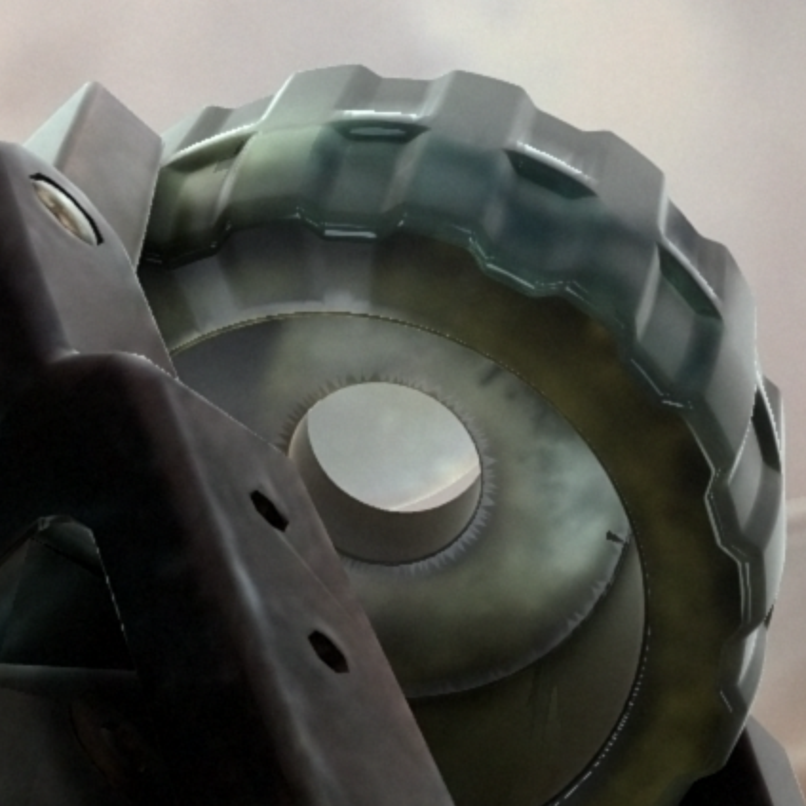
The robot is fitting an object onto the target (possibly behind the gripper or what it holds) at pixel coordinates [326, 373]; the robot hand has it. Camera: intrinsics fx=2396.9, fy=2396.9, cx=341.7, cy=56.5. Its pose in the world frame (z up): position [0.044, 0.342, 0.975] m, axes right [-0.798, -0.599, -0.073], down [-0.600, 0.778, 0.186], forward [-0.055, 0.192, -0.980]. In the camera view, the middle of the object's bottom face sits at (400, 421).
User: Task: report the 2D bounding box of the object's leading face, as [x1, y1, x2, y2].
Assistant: [38, 59, 783, 755]
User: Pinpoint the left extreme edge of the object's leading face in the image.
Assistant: (39, 336)
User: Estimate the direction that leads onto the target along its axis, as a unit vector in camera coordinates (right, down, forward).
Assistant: [0.07, -0.19, 0.98]
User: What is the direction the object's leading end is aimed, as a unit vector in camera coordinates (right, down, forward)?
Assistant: [0.16, -0.26, 0.95]
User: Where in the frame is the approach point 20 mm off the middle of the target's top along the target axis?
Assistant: (305, 457)
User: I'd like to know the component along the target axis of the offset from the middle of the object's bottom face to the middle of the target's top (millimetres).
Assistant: 5.8 mm
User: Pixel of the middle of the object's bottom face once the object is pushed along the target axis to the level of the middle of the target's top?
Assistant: (404, 398)
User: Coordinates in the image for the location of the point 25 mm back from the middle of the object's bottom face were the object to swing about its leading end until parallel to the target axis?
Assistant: (383, 540)
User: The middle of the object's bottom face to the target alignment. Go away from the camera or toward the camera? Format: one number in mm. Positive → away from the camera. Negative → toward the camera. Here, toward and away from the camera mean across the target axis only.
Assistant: -0.8
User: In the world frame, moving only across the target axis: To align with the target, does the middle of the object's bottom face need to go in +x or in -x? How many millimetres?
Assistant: +x, 6.4 mm
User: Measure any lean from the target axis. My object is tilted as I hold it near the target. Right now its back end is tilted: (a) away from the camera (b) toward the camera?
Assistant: a
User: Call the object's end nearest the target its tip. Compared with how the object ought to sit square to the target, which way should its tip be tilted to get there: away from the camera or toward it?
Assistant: Away from the camera
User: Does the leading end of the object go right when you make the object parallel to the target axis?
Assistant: no
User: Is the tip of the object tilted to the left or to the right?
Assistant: The tip is tilted to the right.
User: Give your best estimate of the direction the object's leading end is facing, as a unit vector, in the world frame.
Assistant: [-0.02, -0.12, -0.99]
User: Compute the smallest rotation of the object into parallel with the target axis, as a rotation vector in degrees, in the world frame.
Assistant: [7, -1, 0]
